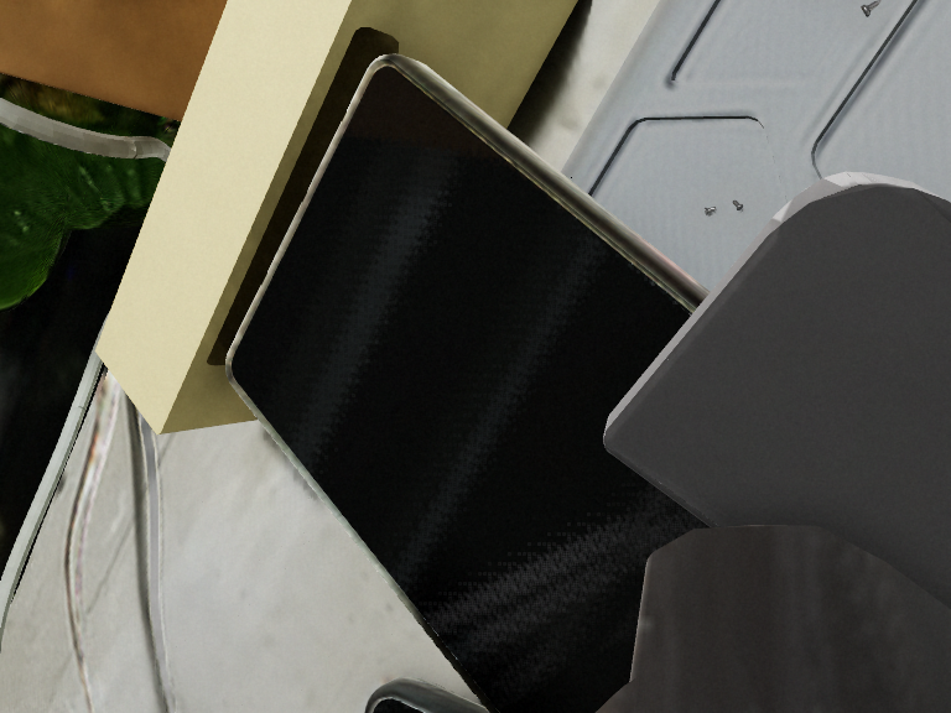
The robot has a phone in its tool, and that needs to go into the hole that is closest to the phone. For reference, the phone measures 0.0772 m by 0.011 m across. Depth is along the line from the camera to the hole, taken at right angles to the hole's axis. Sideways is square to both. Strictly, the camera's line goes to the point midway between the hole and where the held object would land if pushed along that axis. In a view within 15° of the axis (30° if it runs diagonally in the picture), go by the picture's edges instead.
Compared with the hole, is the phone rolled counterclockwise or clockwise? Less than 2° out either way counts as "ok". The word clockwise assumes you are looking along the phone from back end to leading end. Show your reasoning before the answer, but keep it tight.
Across its leading end, its midline runs from (237, 361) to (391, 55)
Matched to the hole, that would run from (239, 361) to (389, 55)
So it's rolled about 1° clockwise
=> ok
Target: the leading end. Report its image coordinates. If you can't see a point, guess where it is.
(307, 222)
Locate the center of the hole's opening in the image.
(297, 214)
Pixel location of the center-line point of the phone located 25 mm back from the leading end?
(381, 298)
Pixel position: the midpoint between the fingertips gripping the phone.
(676, 586)
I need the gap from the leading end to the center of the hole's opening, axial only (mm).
3.3
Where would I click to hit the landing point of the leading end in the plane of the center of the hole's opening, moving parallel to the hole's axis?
(298, 213)
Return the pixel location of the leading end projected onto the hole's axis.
(307, 223)
